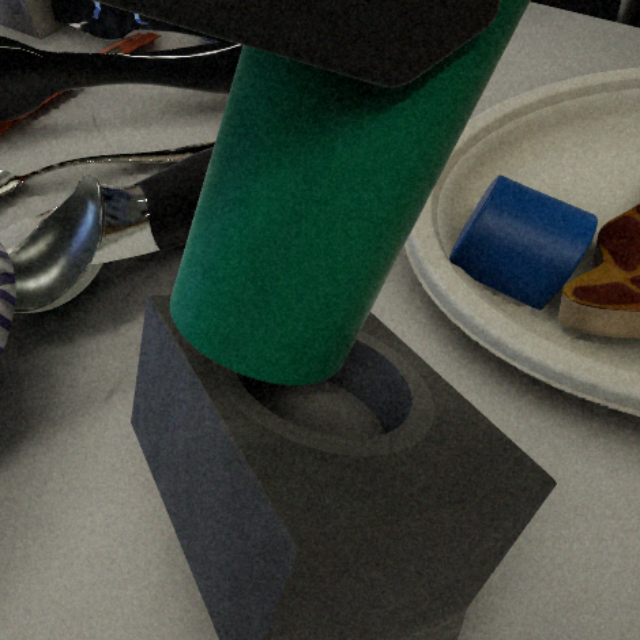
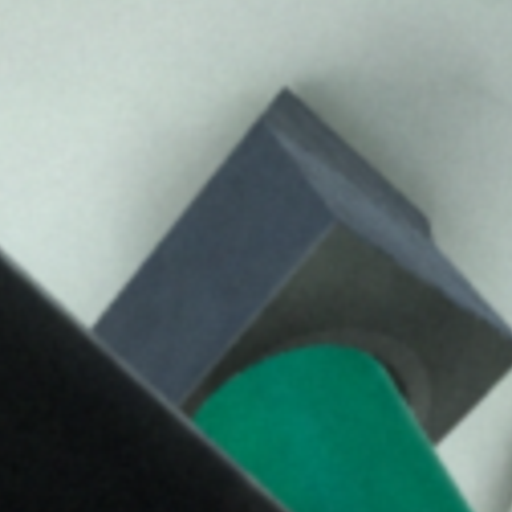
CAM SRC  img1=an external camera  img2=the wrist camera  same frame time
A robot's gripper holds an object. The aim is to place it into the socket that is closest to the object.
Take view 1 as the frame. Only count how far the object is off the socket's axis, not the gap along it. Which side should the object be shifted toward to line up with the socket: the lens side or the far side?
the far side
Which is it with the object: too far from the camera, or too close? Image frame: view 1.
Too close to the camera, 4.8 mm.
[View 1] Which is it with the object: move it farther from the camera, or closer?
Move it farther from the camera, 4.8 mm.
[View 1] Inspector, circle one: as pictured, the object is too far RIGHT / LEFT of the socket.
Left
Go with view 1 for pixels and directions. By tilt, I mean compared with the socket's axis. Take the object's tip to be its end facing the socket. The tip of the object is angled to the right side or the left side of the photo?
It is angled to the left side.
